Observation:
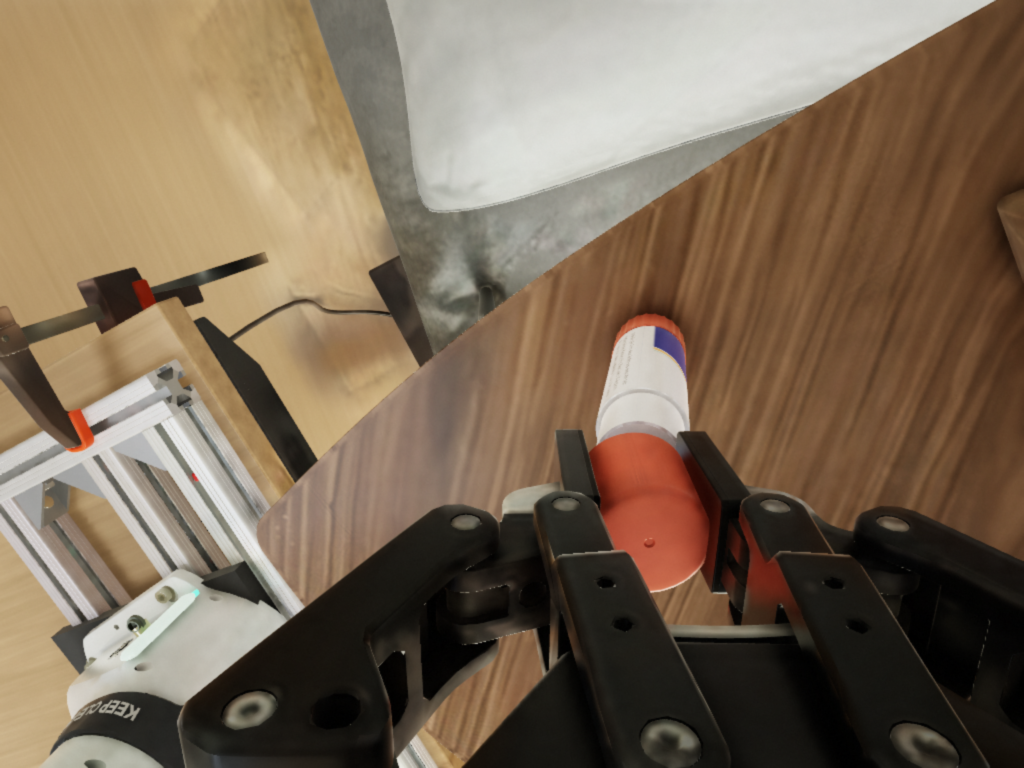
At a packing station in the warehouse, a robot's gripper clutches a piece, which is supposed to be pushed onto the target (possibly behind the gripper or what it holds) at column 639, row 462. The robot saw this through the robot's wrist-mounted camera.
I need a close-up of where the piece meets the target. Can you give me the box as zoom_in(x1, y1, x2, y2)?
zoom_in(530, 360, 720, 550)
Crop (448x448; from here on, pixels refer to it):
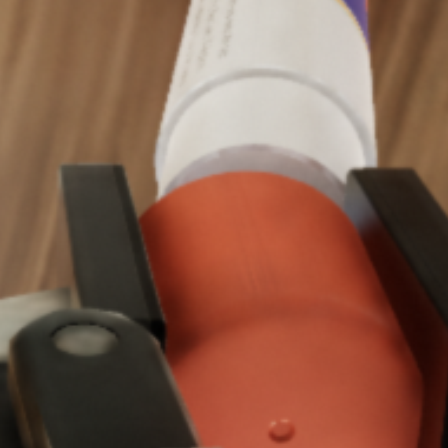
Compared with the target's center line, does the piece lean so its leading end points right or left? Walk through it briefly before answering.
Leading end at (238, 286)
20 mm back along its center line: (270, 394)
If it were straight, that would be at (228, 391)
The difference has a component of 42.7 px right
At about 11.08 px/mm, that's 42.7 / 11.08 = 3.9 mm
Its back end leans asin(3.9 / 20) = 11° that way, so its leading end points left
Final answer: Left
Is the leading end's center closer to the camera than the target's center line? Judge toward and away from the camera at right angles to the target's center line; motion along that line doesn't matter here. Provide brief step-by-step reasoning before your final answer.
Leading end at (238, 286), target at (257, 241)
Gap along the axis ≈ 8.2 mm
Pushed straight on, it lands at (242, 249)
Its miss has a component of 9.0 px farther from the camera
Scale that way ≈ 8.24 px/mm
Offset = 9.0 / 8.24 = 1.1 mm
Final answer: No
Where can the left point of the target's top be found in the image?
(150, 230)
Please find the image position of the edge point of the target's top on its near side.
(266, 143)
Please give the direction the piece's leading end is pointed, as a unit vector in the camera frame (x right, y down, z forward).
[0.02, -0.37, 0.93]
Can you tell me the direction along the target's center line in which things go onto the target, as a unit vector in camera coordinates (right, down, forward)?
[0.21, -0.35, 0.91]
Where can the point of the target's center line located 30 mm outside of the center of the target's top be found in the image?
(245, 393)
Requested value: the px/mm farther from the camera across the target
8.3
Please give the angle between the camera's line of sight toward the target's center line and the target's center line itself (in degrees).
27
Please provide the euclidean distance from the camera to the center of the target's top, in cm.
17.6 cm
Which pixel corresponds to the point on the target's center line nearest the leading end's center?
(254, 278)
